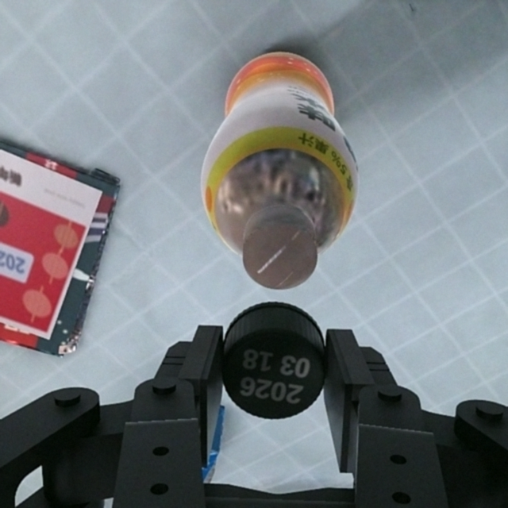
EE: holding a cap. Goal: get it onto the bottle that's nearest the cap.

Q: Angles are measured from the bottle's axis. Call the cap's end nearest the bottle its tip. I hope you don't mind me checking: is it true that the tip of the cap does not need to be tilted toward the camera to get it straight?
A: No

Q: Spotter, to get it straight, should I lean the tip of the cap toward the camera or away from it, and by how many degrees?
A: Toward the camera, 11°

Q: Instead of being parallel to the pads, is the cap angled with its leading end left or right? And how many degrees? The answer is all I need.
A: 0°

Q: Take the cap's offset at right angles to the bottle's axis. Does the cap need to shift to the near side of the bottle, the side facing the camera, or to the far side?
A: near

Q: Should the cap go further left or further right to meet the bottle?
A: right

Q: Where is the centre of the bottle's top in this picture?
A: (279, 258)

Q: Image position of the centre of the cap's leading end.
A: (273, 347)

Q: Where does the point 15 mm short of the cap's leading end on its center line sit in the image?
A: (273, 373)

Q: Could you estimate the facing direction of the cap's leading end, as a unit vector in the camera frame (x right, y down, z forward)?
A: [0.04, -0.32, 0.95]

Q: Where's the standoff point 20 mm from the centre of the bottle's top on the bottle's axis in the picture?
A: (280, 291)

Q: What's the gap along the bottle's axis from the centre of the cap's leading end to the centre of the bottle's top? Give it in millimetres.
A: 27.8 mm

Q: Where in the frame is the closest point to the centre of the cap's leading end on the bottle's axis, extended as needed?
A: (280, 306)

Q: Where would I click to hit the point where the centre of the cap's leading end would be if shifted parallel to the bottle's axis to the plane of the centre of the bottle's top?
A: (273, 295)
